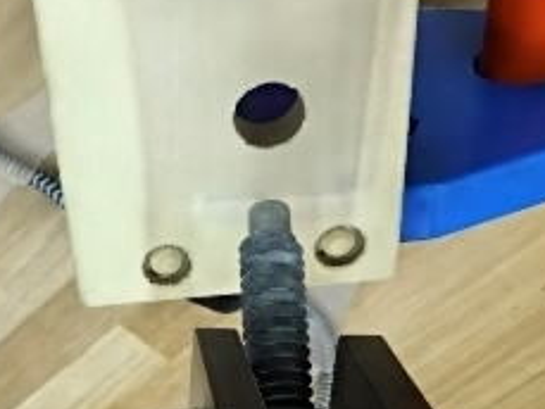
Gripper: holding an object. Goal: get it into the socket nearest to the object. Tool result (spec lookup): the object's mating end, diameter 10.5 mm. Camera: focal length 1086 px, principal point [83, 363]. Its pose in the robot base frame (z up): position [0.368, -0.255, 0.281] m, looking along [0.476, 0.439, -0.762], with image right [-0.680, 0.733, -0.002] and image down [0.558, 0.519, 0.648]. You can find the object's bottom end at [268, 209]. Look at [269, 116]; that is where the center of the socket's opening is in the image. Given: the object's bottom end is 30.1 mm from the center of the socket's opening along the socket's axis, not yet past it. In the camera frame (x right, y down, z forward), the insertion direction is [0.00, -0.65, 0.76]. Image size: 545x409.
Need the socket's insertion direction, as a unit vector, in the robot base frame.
[0.00, 0.00, -1.00]
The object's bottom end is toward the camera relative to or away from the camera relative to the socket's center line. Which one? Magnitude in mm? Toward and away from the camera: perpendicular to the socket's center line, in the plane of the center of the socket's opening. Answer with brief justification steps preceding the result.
Leading end at [268, 209], socket at [269, 116]
Gap along the axis ≈ 30.1 mm
Pushed straight in, it lands at [249, 127]
Its miss has a component of 5.4 px away from the camera
Scale that way ≈ 4.5 px/mm
Offset = 5.4 / 4.5 = 1.2 mm
So: Away, 1.2 mm
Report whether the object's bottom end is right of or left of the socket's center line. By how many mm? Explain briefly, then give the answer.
Leading end at [268, 209], socket at [269, 116]
Gap along the axis ≈ 30.1 mm
Pushed straight in, it lands at [249, 127]
Its miss has a component of 22.6 px left
Scale that way ≈ 5.19 px/mm
Offset = 22.6 / 5.19 = 4.4 mm
So: Left, 4.4 mm
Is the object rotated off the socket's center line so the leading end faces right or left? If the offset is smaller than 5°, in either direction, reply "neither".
Right
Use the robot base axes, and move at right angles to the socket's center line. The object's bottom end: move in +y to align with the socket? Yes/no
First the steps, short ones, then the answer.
Move right ≈ 4.4 mm, along [-0.88, 0.48, 0.00]
Move away from the camera ≈ -1.2 mm, along [0.48, 0.88, 0.00]
y: 4.4 × 0.48 + -1.2 × 0.88 = 1.1 mm
So: Yes
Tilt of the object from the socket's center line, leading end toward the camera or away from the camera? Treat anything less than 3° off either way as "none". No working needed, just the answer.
Toward
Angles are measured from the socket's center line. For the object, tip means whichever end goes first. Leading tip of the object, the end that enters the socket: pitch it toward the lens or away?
Away
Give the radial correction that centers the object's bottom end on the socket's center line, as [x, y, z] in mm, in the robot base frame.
[-4.4, 1.0, 0.0]
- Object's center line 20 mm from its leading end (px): [274, 309]
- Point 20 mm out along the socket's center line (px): [283, 168]
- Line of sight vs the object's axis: 57°
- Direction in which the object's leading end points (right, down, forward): [0.03, -0.91, 0.42]
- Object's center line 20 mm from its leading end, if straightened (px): [284, 276]
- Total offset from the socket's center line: 4.5 mm
